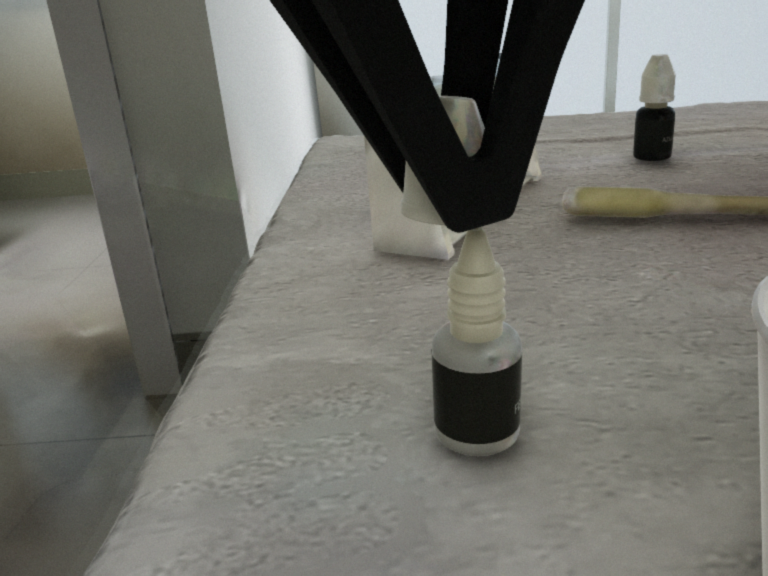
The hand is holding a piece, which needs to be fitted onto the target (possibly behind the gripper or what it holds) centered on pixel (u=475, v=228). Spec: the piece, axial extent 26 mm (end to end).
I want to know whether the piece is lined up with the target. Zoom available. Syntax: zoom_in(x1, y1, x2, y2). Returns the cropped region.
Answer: zoom_in(330, 110, 530, 310)
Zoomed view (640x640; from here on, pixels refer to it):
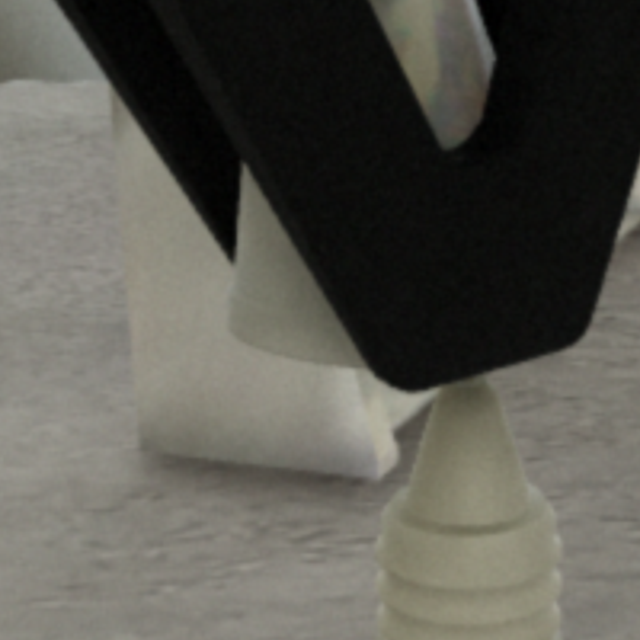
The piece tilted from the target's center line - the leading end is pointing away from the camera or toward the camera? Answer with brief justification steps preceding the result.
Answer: If it were straight, the piece would be seen about 72° from end-on
It's seen about 77° from end-on
Its top leans 77 - 72 = 5° away from the camera, so its leading end points toward the camera
=> toward
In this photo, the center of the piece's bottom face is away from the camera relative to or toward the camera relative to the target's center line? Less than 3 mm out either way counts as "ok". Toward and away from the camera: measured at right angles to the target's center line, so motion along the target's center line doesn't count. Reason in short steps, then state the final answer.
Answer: Leading end at (362, 336), target at (466, 379)
Gap along the axis ≈ 3.8 mm
Pushed straight on, it lands at (364, 387)
Its miss has a component of 3.8 px toward the camera
Scale that way ≈ 4.6 px/mm
Offset = 3.8 / 4.6 = 0.8 mm
=> ok
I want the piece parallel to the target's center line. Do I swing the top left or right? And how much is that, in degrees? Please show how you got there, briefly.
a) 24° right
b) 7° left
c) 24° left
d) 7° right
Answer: Leading end at (362, 336)
20 mm back along its center line: (389, 47)
If it were straight, that would be at (350, 50)
The difference has a component of 38.6 px right
At about 14.97 px/mm, that's 38.6 / 14.97 = 2.6 mm
Its top leans asin(2.6 / 20) = 7° that way, so its leading end points left
=> b
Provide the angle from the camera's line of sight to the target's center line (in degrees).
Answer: 71°
